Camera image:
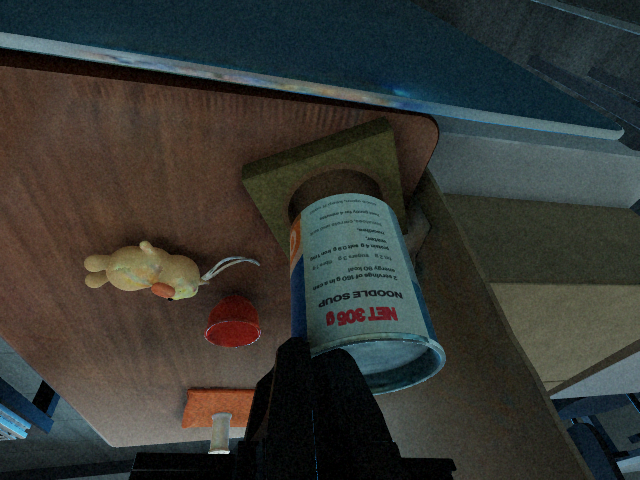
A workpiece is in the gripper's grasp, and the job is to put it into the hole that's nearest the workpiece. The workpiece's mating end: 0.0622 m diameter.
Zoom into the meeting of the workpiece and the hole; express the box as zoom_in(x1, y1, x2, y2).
zoom_in(150, 80, 470, 400)
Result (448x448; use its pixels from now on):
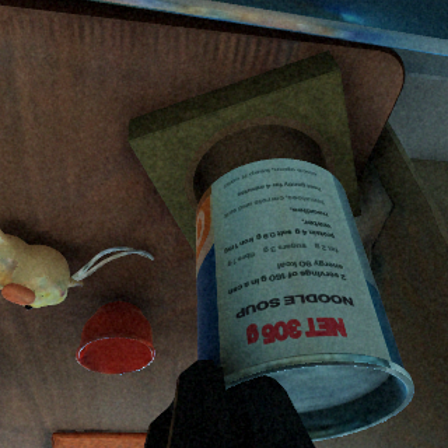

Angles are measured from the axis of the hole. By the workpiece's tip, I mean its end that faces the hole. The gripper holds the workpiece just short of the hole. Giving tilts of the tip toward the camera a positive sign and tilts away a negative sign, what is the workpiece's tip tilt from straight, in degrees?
+2°

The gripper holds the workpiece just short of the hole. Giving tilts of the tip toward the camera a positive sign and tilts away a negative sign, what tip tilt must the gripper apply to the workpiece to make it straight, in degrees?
-2°

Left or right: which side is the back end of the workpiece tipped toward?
Left

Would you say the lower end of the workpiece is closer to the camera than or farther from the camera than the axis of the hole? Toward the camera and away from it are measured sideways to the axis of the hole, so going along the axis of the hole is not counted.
closer

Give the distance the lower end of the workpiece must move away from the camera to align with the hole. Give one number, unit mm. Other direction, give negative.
5.7

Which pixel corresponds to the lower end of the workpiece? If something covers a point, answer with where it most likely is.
[271, 216]

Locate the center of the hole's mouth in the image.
[260, 182]

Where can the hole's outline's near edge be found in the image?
[246, 127]

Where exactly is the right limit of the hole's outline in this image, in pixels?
[327, 165]

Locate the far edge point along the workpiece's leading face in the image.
[282, 260]

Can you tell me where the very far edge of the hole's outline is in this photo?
[271, 227]

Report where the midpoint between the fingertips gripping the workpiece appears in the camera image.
[212, 385]

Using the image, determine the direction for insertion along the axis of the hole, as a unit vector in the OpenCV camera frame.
[-0.12, -0.71, 0.70]

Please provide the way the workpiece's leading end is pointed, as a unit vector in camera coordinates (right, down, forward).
[-0.07, -0.74, 0.67]

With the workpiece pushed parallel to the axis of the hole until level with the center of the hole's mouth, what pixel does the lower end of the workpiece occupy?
[260, 173]

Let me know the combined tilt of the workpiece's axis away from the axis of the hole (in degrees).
4 degrees
